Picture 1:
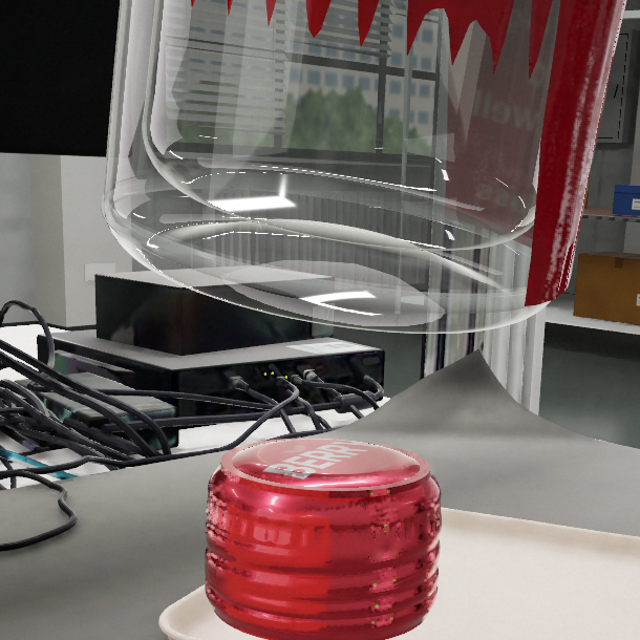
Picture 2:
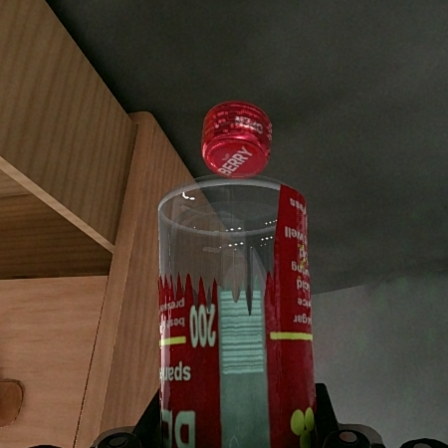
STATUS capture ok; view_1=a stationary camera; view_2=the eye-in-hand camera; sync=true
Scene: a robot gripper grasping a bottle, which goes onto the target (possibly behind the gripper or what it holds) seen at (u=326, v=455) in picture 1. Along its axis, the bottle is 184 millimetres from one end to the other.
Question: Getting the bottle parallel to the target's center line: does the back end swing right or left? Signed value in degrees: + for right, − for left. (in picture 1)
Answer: -6
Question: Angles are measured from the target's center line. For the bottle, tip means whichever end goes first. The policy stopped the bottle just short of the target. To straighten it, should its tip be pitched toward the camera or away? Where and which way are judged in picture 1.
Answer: Its tip should be pitched toward the camera.
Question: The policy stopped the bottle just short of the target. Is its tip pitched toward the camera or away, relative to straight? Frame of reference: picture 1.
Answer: Its tip is pitched away from the camera.
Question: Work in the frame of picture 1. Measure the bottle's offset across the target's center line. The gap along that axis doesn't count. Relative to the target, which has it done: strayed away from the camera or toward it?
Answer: away
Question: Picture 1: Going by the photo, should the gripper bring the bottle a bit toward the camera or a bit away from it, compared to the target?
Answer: A bit toward the camera, 5.0 mm.
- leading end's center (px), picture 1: (333, 271)
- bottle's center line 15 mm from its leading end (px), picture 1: (352, 141)
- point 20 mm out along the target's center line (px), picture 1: (331, 284)
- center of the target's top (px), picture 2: (234, 162)
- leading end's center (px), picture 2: (232, 201)
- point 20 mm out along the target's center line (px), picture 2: (231, 205)
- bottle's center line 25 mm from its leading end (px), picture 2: (233, 266)
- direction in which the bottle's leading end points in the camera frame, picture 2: [-0.04, -0.98, 0.19]
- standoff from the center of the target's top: 21.0 mm
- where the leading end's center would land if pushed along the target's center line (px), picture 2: (236, 154)
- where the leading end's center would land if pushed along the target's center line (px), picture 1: (328, 445)
